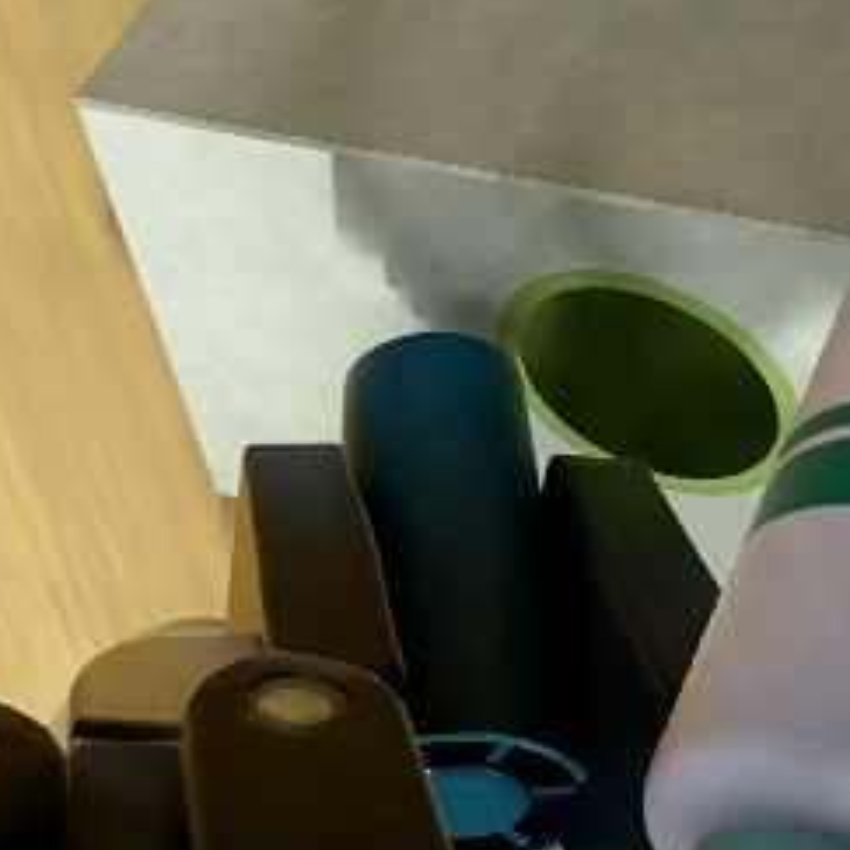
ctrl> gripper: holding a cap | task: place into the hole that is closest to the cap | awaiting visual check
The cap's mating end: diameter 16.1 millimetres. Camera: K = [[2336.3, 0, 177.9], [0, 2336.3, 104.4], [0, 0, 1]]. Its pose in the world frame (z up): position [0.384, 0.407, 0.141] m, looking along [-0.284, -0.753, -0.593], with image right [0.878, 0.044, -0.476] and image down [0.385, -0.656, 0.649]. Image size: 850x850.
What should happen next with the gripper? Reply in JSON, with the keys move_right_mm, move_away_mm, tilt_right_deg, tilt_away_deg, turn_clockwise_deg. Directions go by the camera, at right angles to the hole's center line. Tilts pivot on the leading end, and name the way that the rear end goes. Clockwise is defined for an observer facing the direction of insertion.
{"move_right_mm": 14.1, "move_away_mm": -2.9, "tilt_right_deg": -26, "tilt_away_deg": 9, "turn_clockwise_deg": 0}
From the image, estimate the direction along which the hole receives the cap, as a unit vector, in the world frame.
[0.00, 0.00, -1.00]
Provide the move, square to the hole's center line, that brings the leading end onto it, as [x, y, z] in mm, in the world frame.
[14.3, 1.1, 0.0]
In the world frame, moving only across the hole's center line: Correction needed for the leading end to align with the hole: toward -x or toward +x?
+x
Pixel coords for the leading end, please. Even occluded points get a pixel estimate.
(432, 386)
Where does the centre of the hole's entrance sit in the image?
(645, 385)
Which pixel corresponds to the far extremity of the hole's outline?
(605, 452)
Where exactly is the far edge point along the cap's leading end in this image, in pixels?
(412, 441)
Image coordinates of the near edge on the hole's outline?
(689, 312)
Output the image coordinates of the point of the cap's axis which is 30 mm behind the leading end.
(454, 735)
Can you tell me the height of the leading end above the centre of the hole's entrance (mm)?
7.5 mm
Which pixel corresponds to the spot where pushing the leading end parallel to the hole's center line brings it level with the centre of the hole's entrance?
(472, 317)
